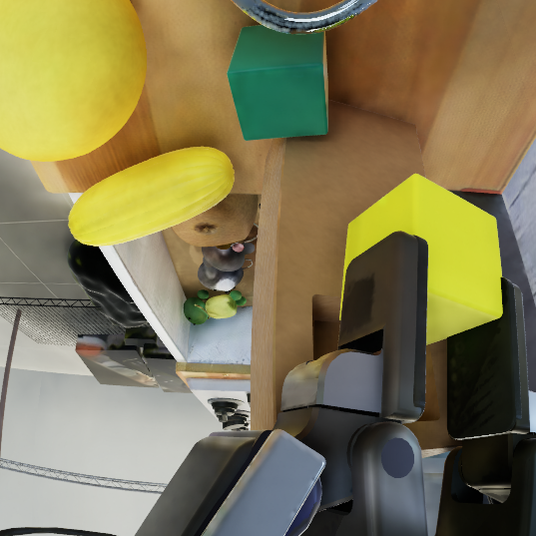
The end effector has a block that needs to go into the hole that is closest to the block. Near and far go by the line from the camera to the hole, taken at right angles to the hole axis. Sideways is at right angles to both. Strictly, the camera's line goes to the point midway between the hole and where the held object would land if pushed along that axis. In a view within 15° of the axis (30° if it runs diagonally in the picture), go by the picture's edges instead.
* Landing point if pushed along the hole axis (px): [377, 295]
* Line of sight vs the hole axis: 30.1 degrees
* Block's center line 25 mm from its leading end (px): [450, 252]
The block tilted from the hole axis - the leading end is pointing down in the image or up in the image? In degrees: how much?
Up, 12.6 degrees
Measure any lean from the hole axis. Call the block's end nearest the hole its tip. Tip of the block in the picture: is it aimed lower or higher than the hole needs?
higher
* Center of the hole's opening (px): [376, 358]
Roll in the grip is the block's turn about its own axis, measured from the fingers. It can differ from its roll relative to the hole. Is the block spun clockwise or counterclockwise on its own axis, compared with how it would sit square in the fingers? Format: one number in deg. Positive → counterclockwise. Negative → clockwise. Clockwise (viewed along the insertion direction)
1.3
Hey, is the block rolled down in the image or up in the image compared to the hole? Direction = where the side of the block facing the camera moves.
Up
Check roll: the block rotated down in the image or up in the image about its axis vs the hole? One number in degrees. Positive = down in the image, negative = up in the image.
-5.4
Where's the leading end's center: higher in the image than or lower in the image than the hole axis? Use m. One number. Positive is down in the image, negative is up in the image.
-0.013
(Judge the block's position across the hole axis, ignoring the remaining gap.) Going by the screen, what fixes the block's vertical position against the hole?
Bring it lower
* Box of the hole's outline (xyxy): [311, 293, 440, 422]
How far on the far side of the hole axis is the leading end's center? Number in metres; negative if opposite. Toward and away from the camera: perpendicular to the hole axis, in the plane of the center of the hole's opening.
0.015
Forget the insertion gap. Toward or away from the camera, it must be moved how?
Toward the camera
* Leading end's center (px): [386, 285]
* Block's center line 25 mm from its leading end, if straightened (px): [431, 237]
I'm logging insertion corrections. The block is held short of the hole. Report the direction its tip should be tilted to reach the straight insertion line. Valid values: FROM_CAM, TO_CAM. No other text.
FROM_CAM
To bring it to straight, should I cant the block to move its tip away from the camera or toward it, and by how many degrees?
Tip away from the camera, 4.8°
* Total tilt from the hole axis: 13.5 degrees
